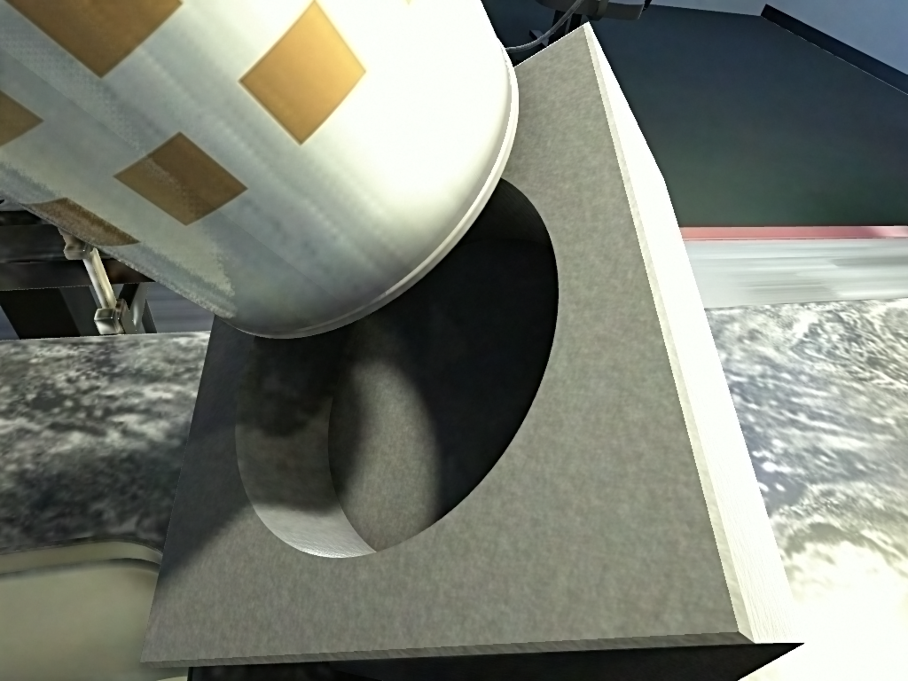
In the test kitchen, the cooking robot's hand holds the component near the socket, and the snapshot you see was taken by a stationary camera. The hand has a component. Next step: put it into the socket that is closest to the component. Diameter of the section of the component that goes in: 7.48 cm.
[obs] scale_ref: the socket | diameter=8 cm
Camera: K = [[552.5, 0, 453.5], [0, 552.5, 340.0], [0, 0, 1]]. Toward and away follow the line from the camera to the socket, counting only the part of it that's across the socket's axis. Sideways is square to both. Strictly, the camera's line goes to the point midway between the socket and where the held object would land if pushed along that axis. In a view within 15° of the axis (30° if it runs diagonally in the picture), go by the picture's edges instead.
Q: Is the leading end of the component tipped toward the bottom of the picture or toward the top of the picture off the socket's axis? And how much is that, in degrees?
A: 4.4° down

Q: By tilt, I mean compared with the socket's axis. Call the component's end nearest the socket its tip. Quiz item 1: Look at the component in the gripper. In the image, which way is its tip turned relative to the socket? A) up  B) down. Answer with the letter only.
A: B

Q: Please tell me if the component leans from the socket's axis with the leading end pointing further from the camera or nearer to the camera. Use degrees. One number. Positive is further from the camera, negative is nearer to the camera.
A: 7.9

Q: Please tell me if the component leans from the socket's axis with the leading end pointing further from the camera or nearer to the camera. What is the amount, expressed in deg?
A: 7.9° further

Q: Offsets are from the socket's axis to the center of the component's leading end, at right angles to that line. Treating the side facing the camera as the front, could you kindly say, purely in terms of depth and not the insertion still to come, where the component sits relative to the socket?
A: Behind it

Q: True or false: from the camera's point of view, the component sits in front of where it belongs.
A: False

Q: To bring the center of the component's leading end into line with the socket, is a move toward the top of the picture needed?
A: no

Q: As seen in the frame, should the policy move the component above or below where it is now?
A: Below

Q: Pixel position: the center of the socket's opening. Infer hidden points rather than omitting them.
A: (369, 339)

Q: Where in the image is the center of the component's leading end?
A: (338, 164)

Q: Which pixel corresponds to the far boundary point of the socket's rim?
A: (293, 267)

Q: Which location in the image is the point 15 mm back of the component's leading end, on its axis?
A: (286, 107)

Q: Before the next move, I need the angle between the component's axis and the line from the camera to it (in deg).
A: 56.1

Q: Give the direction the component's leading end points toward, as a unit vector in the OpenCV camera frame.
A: [0.43, 0.39, 0.81]

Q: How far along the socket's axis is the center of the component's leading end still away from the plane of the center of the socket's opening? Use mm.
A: 17 mm

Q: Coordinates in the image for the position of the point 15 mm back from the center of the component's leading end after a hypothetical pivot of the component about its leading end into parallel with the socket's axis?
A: (277, 110)

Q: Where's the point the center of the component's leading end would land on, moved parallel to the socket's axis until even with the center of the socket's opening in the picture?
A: (393, 212)

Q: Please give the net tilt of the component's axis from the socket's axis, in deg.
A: 9.0
